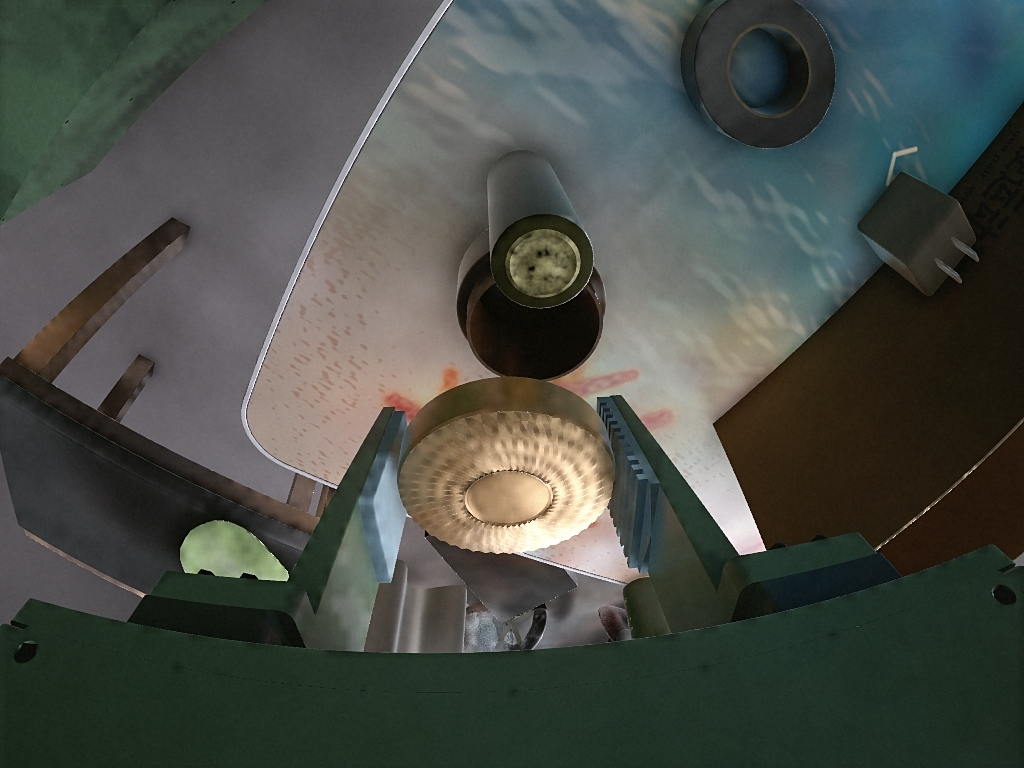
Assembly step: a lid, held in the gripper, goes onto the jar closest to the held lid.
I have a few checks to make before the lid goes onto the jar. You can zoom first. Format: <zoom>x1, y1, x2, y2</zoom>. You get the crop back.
<zoom>290, 170, 660, 540</zoom>
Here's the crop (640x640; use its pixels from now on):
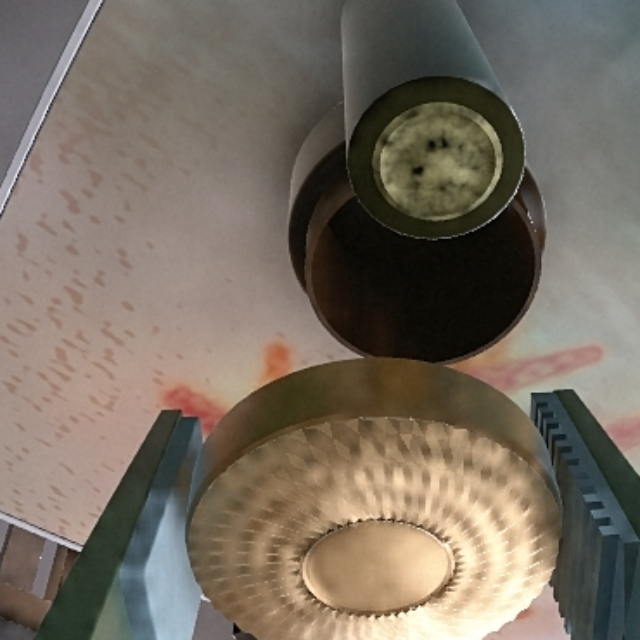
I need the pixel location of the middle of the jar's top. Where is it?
(424, 274)
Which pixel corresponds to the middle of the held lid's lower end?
(373, 500)
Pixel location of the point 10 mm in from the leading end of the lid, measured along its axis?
(375, 550)
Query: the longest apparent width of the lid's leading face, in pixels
359 px
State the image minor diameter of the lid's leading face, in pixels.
251 px
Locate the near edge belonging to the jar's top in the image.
(414, 165)
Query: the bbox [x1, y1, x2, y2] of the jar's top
[305, 166, 541, 368]
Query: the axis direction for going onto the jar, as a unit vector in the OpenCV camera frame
[-0.05, -0.61, 0.79]
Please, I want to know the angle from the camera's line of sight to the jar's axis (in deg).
32°
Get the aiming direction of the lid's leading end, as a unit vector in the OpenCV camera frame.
[-0.05, -0.61, 0.79]
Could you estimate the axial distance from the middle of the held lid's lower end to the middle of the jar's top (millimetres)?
53 mm
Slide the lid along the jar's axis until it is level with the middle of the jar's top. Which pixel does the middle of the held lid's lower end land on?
(361, 305)
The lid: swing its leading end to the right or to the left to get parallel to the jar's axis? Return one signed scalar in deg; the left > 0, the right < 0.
0
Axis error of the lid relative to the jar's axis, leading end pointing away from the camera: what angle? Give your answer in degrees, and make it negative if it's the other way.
0
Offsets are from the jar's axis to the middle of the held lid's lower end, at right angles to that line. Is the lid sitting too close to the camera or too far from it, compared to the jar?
Too far
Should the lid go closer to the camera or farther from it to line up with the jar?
Closer
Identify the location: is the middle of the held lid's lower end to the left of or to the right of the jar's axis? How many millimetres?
left, 13 mm
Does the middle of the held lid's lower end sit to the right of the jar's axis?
no
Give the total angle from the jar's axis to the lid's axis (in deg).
0°
